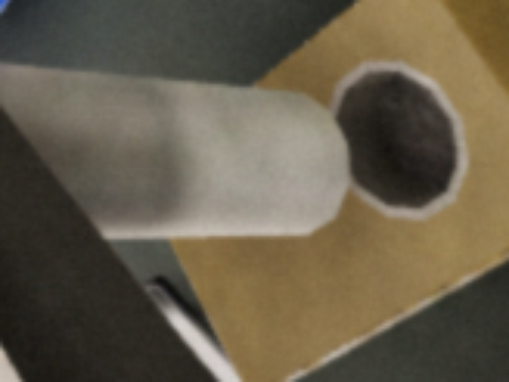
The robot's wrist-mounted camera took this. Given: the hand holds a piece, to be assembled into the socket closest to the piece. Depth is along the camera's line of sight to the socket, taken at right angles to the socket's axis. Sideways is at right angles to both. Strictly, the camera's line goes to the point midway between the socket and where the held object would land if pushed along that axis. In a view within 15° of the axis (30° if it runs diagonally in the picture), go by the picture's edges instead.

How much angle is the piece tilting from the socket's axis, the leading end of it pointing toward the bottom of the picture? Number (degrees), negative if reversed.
+10
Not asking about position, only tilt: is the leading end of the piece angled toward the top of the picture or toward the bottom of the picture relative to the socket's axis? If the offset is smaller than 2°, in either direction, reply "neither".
Down
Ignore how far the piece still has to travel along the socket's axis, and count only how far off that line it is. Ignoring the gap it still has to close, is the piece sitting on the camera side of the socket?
No
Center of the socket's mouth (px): [393, 139]
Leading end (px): [301, 161]
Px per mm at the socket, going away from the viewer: 7.1
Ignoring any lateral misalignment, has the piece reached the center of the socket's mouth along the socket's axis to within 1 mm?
No
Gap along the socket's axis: 15 mm
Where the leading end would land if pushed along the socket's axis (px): [376, 141]
